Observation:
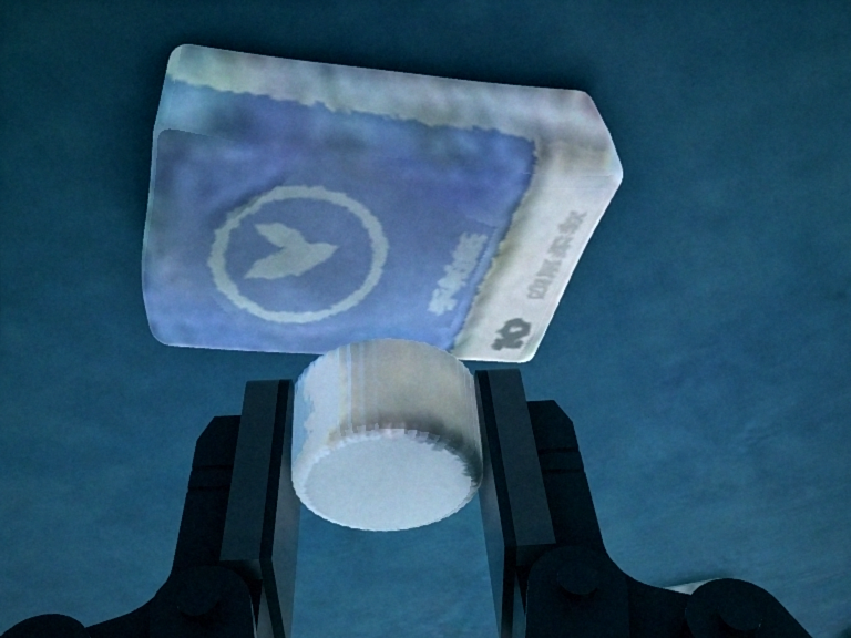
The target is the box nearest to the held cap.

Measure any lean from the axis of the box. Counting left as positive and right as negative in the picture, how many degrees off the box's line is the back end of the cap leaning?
3°

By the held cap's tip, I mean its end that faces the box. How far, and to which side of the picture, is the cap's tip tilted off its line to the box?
3° to the right

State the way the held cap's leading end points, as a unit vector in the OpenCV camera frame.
[-0.05, -0.74, 0.67]

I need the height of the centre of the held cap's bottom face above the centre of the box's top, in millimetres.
23.3 mm

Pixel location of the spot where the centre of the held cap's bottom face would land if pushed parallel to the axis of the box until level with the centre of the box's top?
[373, 288]

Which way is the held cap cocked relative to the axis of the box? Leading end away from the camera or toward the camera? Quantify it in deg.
away, 3°

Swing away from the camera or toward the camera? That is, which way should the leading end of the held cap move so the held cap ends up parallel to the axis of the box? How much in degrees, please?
toward, 3°

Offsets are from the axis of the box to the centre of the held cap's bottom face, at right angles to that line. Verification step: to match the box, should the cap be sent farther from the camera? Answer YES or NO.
NO

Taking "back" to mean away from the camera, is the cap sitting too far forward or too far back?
too far back

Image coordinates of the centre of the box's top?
[370, 269]
